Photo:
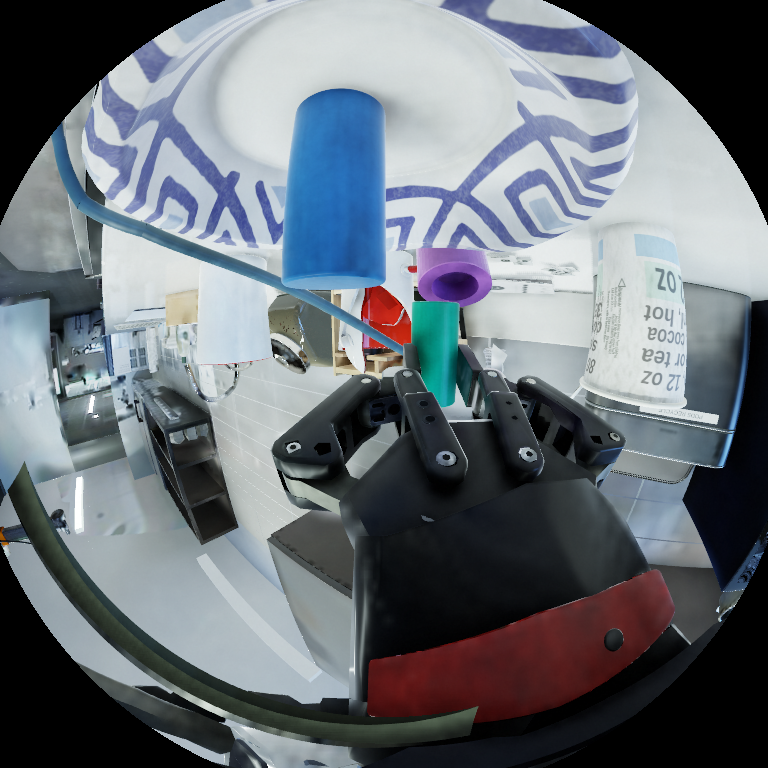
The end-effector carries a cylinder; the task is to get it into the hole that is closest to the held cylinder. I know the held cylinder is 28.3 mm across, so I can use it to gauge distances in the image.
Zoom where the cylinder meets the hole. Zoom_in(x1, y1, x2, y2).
zoom_in(350, 200, 550, 400)
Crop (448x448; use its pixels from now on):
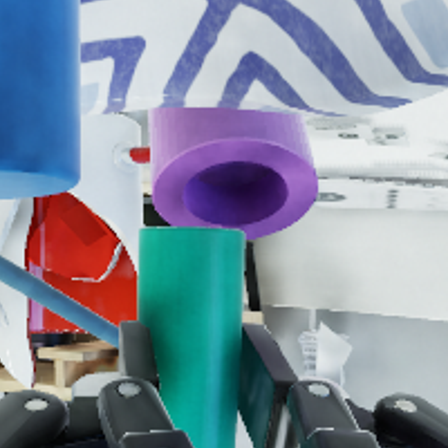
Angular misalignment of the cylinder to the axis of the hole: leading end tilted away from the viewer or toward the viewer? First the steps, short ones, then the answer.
If it were straight, the cylinder would be seen about 55° from end-on
It's seen about 88° from end-on
Its rear end leans 88 - 55 = 33° away from the viewer, so its leading end points toward the viewer
So: toward
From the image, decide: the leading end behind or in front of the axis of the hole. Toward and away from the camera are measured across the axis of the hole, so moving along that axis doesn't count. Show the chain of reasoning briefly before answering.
Leading end at [191, 228], hole at [235, 195]
Gap along the axis ≈ 13.2 mm
Pushed straight in, it lands at [189, 189]
Its miss has a component of 9.1 px toward the viewer
Scale that way ≈ 2.19 px/mm
Offset = 9.1 / 2.19 = 4.2 mm
So: in front
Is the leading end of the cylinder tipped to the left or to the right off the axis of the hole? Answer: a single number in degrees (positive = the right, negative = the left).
6
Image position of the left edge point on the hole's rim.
[182, 199]
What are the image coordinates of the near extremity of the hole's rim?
[234, 161]
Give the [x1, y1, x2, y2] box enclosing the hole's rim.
[182, 161, 288, 225]
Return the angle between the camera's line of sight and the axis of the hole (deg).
53 degrees
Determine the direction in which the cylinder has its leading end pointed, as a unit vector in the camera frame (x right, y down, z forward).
[0.00, -0.97, -0.25]
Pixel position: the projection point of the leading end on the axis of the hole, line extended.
[239, 234]
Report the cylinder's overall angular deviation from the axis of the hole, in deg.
33 degrees
